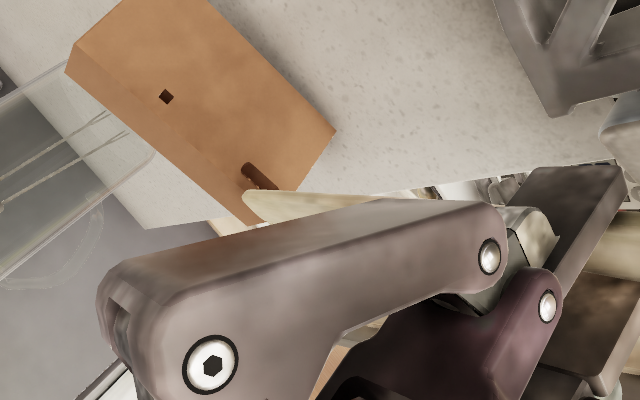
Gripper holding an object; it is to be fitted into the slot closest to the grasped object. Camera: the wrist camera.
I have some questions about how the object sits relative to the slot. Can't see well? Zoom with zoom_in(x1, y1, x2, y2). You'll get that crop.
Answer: zoom_in(150, 110, 330, 290)
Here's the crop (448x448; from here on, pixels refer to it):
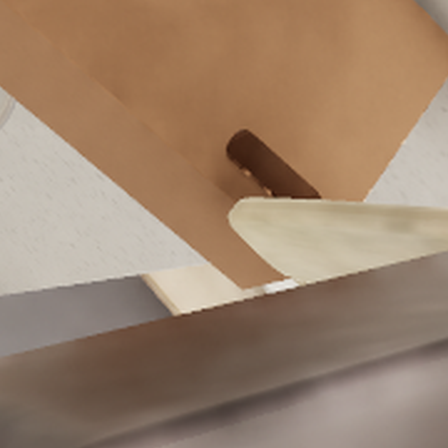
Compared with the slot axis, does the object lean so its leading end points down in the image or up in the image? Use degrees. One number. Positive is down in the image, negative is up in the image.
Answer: -11
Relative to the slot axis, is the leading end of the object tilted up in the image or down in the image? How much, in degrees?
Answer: up, 11°
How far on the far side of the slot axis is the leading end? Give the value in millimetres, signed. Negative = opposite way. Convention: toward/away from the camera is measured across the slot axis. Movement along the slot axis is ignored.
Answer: -12.2
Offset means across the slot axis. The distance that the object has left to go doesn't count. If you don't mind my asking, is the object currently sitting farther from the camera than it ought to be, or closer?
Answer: closer
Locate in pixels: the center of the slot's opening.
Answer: x=275, y=176
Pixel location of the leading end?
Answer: x=256, y=238
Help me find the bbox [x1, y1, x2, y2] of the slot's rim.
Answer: [225, 129, 321, 223]
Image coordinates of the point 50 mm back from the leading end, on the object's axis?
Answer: x=390, y=252
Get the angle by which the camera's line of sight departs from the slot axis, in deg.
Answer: 28°
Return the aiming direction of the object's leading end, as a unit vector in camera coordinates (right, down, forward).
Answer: [-0.58, -0.04, 0.81]
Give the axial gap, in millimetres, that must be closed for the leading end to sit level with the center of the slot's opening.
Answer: 6.3 mm
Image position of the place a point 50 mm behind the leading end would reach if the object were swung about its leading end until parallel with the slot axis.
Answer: x=376, y=201
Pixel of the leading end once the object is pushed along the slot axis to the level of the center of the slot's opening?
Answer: x=244, y=241
